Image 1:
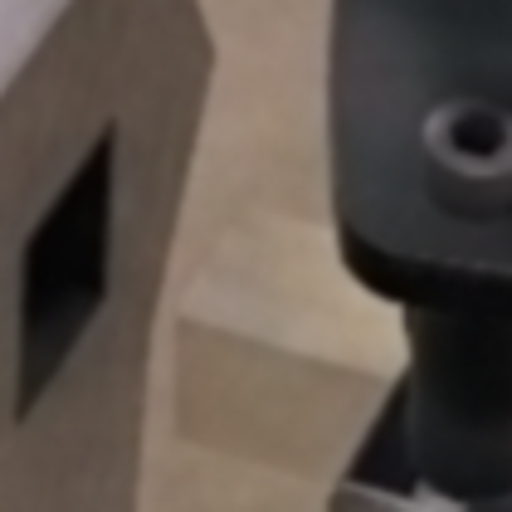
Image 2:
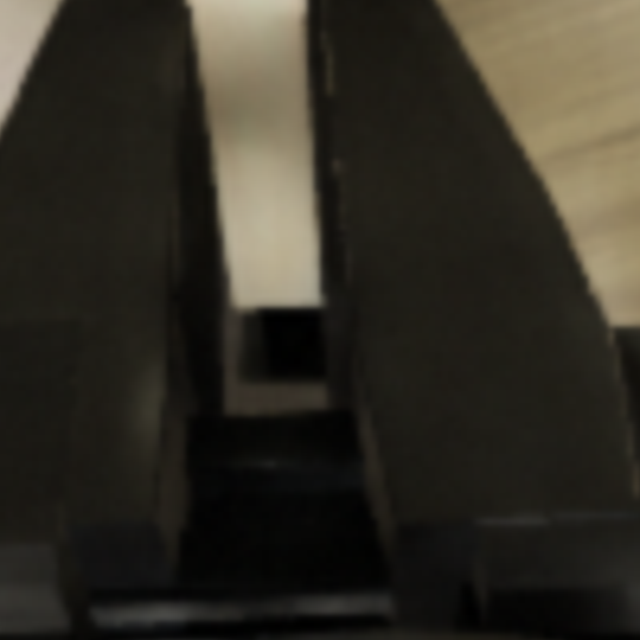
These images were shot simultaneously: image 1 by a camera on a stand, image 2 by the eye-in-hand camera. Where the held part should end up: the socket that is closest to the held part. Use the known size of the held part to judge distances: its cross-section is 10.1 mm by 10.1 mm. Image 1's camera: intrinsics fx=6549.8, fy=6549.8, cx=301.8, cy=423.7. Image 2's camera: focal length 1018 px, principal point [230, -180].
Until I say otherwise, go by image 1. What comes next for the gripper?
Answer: Turn the held part 4° clockwise, as seen from its rear end. Move the held part 3.0 mm to the near side. Then slide it straight in.
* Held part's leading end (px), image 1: [206, 320]
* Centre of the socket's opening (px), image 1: [66, 270]
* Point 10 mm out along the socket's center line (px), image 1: [228, 318]
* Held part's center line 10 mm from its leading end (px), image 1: [368, 369]
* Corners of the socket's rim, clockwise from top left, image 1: [109, 133], [102, 292], [22, 408], [28, 247]
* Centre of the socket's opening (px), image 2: [300, 325]
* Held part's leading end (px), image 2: [278, 266]
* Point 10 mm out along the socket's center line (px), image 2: [293, 274]
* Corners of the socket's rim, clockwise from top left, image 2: [253, 277], [350, 279], [351, 378], [246, 374]
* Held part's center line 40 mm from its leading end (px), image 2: [251, 11]
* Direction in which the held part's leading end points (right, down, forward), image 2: [0.09, 0.83, 0.55]
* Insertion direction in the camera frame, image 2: [0.11, 0.83, 0.54]
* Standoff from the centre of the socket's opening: 8.0 mm
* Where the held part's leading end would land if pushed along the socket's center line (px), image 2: [284, 306]
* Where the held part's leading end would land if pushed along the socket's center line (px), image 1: [78, 283]

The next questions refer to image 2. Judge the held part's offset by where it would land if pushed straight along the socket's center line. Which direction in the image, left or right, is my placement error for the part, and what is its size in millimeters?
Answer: Left, 1.5 mm
